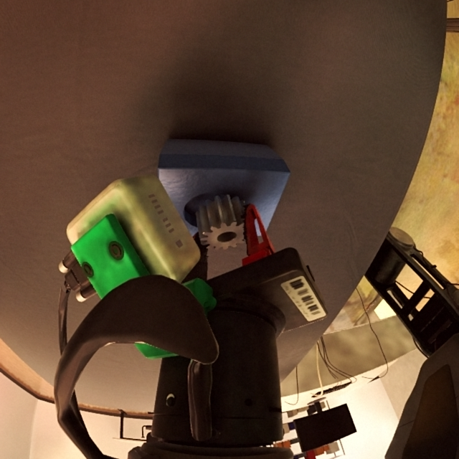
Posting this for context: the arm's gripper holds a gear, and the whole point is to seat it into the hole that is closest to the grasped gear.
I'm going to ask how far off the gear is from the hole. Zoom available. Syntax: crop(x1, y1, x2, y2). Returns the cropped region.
crop(160, 150, 280, 270)
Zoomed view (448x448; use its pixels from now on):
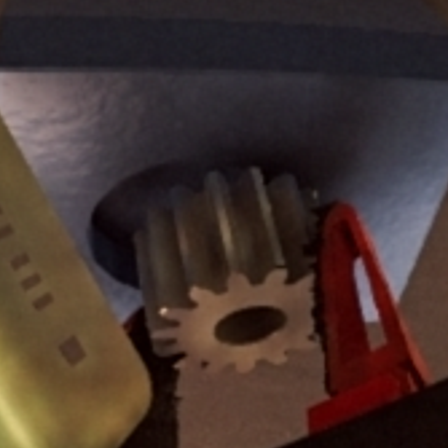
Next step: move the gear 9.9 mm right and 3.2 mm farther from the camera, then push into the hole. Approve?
No. That move goes the wrong way. Tilt the gear's tail end 3° left and 7° closer to the camera, pivoting on its leading end. Move the gear 9.9 mm left and 3.2 mm farther from the camera. Then slide it straight in.
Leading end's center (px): [228, 229]
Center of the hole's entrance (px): [184, 232]
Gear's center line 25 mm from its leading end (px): [250, 325]
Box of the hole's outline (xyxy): [86, 160, 280, 294]
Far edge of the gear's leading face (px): [233, 279]
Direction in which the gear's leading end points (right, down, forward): [-0.20, -0.84, 0.51]
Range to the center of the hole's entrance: 20.0 cm
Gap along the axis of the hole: 3.9 mm
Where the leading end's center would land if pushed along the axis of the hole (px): [226, 216]
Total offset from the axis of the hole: 10.4 mm
